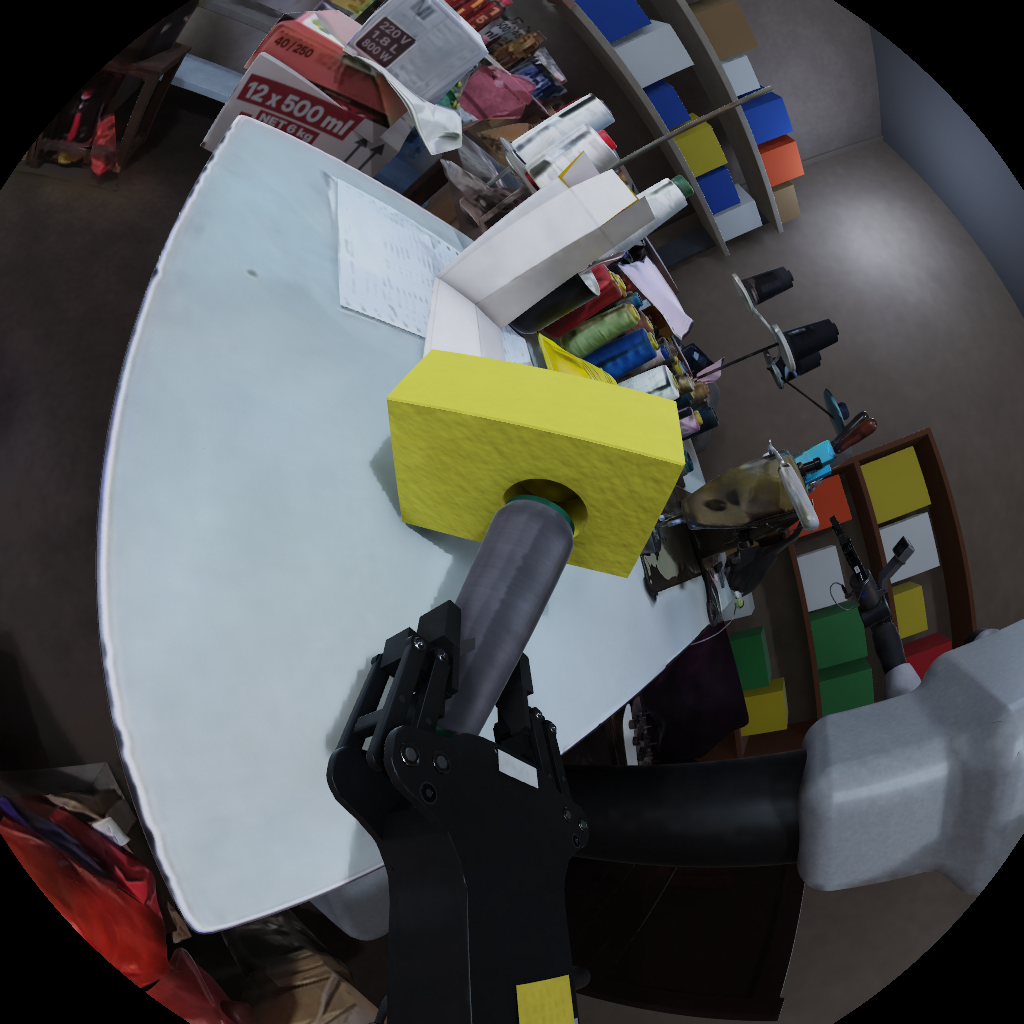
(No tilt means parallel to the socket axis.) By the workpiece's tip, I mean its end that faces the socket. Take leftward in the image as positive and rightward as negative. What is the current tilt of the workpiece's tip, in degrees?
-8°
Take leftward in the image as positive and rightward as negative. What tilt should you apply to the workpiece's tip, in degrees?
8°
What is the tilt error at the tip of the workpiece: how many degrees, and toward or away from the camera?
7° toward the camera
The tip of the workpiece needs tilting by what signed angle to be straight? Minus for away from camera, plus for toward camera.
-7°
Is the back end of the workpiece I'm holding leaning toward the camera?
No.
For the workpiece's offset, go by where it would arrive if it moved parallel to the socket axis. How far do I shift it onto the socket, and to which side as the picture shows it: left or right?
1.2 mm to the right
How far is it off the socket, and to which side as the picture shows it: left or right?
1.2 mm to the left
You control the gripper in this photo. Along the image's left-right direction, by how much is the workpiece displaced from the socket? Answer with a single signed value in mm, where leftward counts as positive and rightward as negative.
+1.2 mm
